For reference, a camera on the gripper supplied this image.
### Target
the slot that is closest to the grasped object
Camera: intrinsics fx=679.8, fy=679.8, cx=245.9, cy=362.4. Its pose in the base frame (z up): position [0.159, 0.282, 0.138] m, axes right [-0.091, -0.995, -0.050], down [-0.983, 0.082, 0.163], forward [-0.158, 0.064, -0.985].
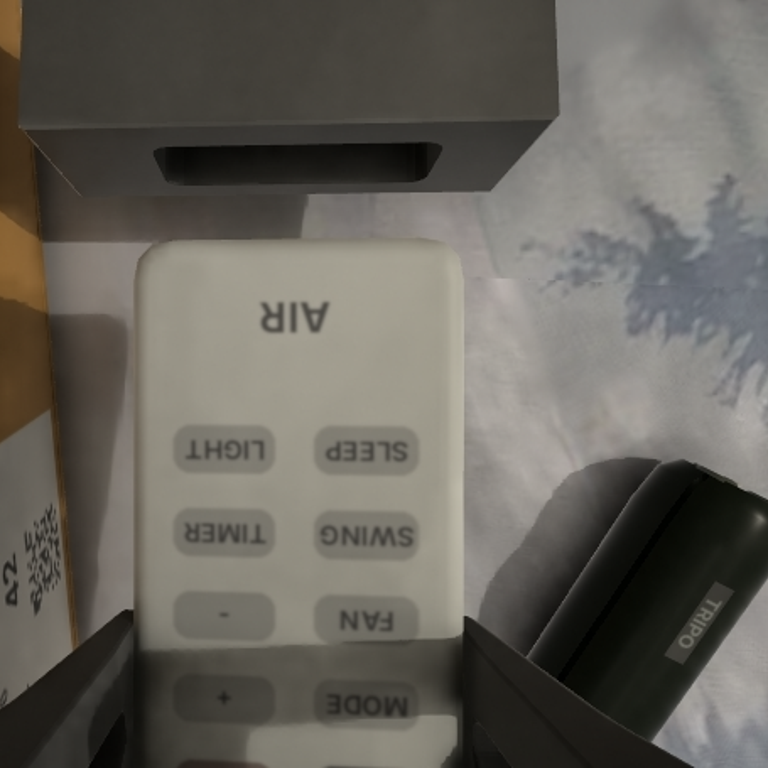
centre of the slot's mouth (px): x=295, y=165
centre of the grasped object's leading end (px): x=295, y=245
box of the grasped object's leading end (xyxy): [141, 233, 454, 255]
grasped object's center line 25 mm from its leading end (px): x=295, y=411
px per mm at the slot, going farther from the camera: 2.2
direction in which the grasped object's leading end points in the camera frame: [0.00, -1.00, 0.00]
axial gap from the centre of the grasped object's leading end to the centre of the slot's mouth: 18 mm
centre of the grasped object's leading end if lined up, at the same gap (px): x=295, y=268
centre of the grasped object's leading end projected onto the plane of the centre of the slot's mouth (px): x=295, y=127
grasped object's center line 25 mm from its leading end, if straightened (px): x=295, y=411
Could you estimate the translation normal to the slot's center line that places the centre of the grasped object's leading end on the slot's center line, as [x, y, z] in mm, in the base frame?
[-3.9, 0.0, -14.9]
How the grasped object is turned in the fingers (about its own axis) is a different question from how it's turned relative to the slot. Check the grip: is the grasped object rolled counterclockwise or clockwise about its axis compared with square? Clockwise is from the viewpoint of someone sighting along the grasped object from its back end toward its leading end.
counterclockwise
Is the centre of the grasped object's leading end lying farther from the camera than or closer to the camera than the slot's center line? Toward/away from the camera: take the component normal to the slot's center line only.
closer
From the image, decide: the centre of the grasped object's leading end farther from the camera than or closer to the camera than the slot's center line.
closer
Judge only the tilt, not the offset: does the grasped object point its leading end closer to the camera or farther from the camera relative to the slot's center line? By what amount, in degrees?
5° closer
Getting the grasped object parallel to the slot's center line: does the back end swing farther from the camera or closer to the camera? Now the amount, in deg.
5° closer
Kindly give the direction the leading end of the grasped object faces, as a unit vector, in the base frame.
[0.98, -0.08, -0.16]
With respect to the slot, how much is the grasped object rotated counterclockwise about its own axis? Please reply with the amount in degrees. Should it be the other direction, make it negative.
+1
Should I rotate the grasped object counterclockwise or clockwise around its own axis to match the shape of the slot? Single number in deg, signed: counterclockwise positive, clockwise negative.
-1
